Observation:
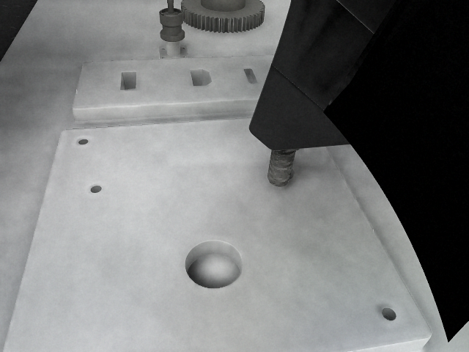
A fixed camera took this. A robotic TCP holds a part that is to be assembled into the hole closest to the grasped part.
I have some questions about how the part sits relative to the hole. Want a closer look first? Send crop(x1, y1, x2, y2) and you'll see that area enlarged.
crop(220, 110, 330, 220)
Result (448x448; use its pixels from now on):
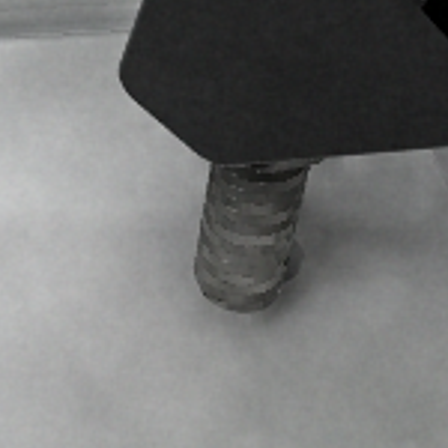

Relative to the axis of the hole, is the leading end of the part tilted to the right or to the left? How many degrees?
Left, 1°

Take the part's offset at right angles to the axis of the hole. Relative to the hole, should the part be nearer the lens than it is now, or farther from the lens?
Farther

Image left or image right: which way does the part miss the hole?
Image left

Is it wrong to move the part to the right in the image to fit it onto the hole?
No

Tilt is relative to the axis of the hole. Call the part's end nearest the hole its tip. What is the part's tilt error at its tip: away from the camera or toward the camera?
The tip is off by 7° away from the camera.
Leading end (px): (237, 278)
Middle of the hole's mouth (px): (256, 252)
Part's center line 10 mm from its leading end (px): (252, 203)
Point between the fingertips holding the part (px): (219, 74)
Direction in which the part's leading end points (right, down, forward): [-0.04, 0.66, 0.75]
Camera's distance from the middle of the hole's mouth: 15.0 cm
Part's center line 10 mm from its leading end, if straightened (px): (251, 193)
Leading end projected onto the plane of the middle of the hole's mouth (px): (234, 296)
